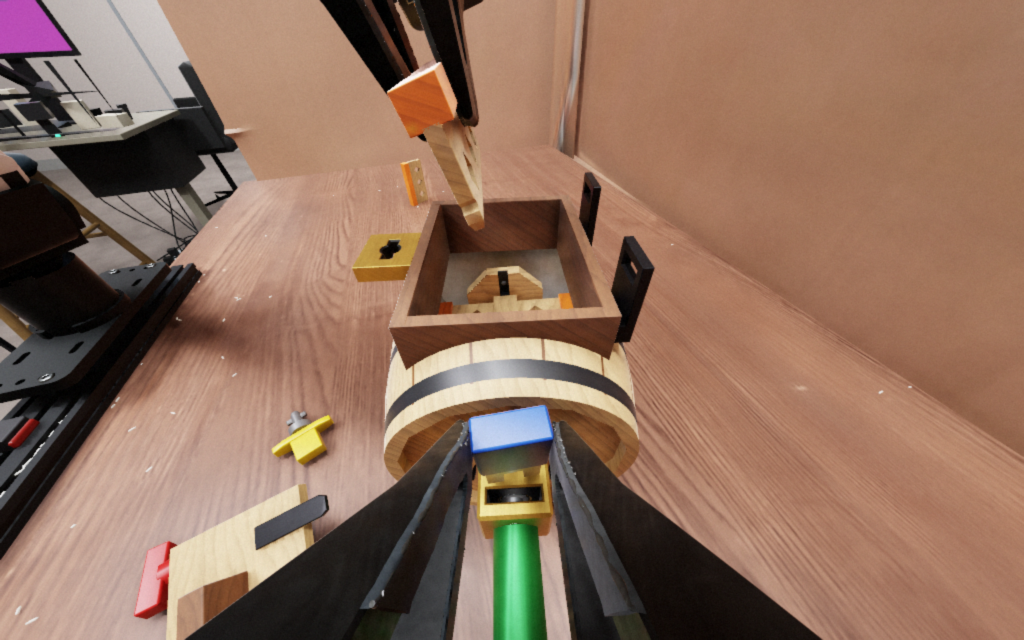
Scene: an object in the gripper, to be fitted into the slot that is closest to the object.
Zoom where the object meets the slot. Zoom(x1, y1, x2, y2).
zoom(420, 330, 620, 530)
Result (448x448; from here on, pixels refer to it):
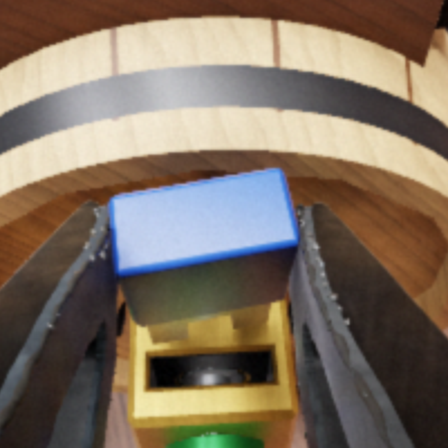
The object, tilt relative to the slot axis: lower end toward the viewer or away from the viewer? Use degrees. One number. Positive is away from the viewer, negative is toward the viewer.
8
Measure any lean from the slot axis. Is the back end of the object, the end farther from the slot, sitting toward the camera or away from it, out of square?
Toward the camera
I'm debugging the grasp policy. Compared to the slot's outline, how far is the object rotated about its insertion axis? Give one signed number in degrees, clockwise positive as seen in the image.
-7°
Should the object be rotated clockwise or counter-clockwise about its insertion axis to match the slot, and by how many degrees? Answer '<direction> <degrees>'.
clockwise 7
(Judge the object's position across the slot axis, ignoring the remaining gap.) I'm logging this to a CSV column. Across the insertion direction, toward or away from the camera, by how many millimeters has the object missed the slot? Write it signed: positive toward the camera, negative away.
-6
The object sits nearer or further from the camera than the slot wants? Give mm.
Further, 6 mm.
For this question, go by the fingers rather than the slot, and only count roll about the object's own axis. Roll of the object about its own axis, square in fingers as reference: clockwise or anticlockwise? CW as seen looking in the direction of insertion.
anticlockwise
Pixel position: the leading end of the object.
x=209, y=325
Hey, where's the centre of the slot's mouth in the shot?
x=211, y=367
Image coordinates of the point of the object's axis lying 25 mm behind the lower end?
x=206, y=283
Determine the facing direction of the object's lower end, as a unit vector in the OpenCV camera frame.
[0.02, 0.63, 0.77]
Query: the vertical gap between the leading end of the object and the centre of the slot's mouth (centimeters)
0.2
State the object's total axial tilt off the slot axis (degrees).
8
